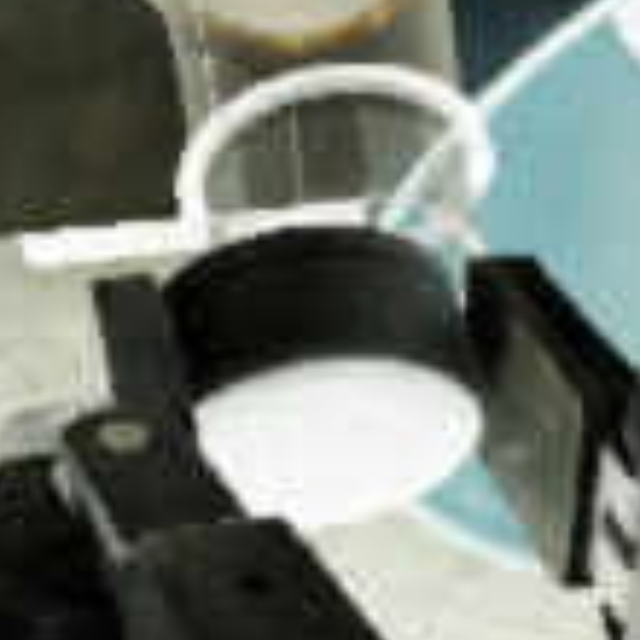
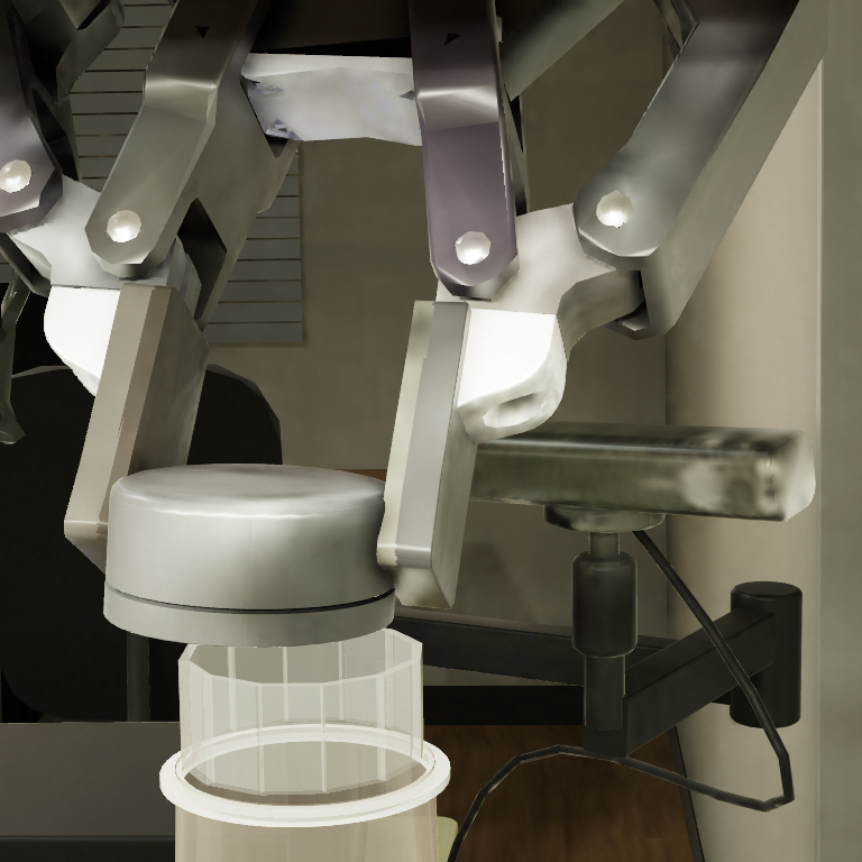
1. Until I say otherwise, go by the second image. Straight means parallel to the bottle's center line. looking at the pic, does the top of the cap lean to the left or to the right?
right

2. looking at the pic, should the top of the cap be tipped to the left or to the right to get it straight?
left

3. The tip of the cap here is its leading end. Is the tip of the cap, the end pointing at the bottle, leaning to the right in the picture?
No

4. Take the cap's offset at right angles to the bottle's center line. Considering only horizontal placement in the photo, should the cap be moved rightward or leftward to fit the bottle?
It should be moved rightward.
